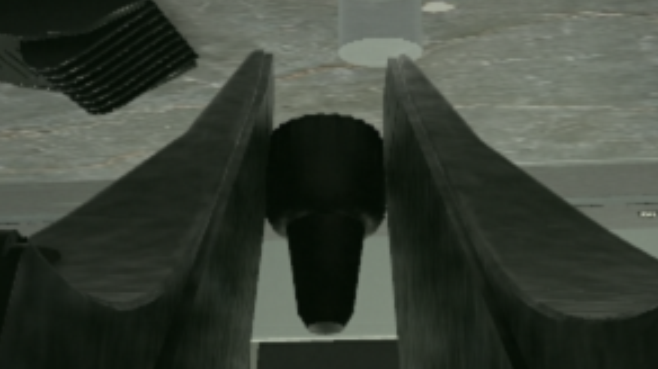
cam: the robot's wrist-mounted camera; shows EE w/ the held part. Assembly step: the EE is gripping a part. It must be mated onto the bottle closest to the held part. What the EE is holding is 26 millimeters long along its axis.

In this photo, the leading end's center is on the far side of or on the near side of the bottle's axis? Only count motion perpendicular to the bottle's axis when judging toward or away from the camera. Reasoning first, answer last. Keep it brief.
Leading end at (325, 141), bottle at (380, 52)
Gap along the axis ≈ 13.0 mm
Pushed straight on, it lands at (325, 49)
Its miss has a component of 3.5 px to the near side
Scale that way ≈ 2.53 px/mm
Offset = 3.5 / 2.53 = 1.4 mm
Answer: near side

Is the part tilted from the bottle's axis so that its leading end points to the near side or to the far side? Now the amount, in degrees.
far side, 13 degrees

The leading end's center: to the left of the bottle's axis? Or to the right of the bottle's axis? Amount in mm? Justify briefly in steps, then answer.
Leading end at (325, 141), bottle at (380, 52)
Gap along the axis ≈ 13.0 mm
Pushed straight on, it lands at (325, 49)
Its miss has a component of 54.6 px left
Scale that way ≈ 7.29 px/mm
Offset = 54.6 / 7.29 = 7.5 mm
Answer: left, 7.5 mm

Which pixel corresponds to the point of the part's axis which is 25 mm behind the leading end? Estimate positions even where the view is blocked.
(325, 324)

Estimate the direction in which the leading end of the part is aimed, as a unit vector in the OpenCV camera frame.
[-0.03, -0.83, 0.56]

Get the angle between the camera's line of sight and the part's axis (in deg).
61 degrees

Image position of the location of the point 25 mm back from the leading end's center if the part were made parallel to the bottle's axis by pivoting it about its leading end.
(325, 335)
